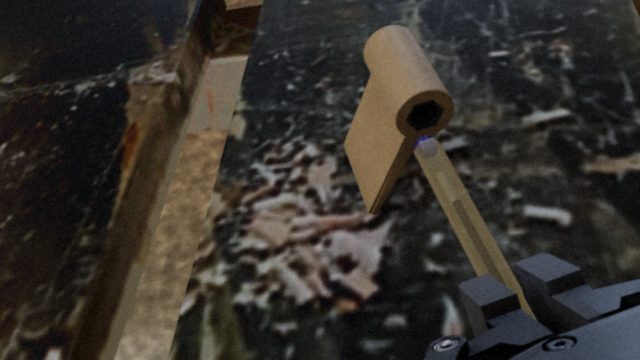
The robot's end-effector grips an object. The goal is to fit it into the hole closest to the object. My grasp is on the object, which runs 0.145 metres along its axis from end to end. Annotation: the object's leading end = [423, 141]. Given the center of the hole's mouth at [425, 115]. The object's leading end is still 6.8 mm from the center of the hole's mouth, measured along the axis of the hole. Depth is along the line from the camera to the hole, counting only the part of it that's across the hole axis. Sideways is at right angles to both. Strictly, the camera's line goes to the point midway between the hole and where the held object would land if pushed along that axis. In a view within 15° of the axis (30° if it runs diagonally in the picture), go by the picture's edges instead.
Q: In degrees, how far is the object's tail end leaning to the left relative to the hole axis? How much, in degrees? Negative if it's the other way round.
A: -1
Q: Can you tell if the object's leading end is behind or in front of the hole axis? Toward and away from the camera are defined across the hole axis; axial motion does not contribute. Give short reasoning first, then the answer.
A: Leading end at [423, 141], hole at [425, 115]
Gap along the axis ≈ 6.8 mm
Pushed straight in, it lands at [416, 126]
Its miss has a component of 5.8 px away from the viewer
Scale that way ≈ 2.54 px/mm
Offset = 5.8 / 2.54 = 2.3 mm
Final answer: Behind
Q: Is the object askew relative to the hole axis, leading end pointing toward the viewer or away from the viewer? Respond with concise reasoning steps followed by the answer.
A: If it were straight, the object would be seen about 46° from end-on
It's seen about 54° from end-on
Its tail end leans 54 - 46 = 8° away from the viewer, so its leading end points toward the viewer
Final answer: Toward
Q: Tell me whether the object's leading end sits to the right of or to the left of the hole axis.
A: Left
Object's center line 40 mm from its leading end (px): [487, 260]
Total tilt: 8 degrees
